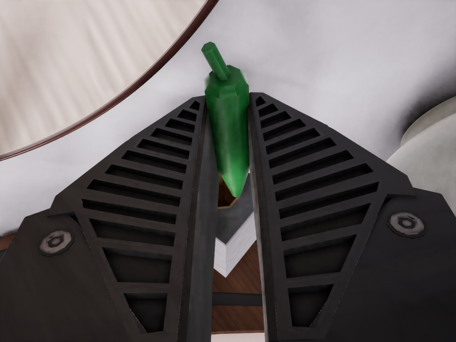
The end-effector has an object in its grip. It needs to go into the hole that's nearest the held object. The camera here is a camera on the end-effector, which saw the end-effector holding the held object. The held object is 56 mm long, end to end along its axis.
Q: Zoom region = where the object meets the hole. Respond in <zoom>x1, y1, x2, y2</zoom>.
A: <zoom>170, 120, 300, 250</zoom>
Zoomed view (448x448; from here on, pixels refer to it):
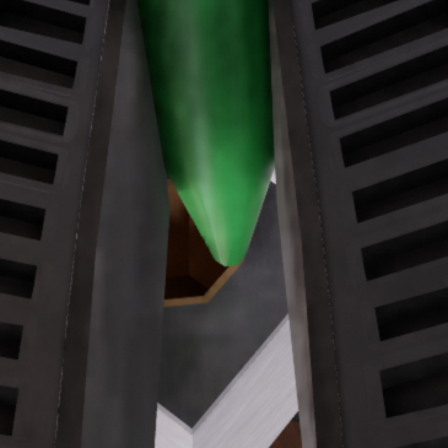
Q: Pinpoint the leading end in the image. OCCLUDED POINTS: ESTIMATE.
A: x=229, y=254
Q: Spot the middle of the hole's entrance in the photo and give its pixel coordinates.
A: x=169, y=241
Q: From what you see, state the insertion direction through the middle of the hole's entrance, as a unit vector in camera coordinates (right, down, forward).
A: [-0.01, 0.51, 0.86]
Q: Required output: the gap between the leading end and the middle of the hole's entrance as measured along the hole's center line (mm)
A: 4
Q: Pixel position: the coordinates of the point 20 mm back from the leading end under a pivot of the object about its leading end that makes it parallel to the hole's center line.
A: x=236, y=140
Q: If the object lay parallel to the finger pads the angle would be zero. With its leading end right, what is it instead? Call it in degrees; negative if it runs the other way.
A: 0
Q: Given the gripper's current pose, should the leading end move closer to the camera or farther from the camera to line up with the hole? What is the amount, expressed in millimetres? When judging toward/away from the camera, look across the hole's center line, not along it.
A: 3 mm farther
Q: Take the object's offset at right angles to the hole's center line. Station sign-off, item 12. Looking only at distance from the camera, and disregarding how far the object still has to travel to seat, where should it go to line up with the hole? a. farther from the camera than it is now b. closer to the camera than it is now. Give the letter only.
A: a
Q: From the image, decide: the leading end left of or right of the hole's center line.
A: Right
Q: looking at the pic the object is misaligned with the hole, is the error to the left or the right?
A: to the right
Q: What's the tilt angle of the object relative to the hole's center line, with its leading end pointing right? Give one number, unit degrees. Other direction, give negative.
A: 4
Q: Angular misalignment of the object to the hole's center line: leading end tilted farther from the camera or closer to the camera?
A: Closer
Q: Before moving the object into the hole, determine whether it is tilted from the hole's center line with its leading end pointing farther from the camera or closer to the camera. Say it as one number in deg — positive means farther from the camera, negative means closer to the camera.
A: -6
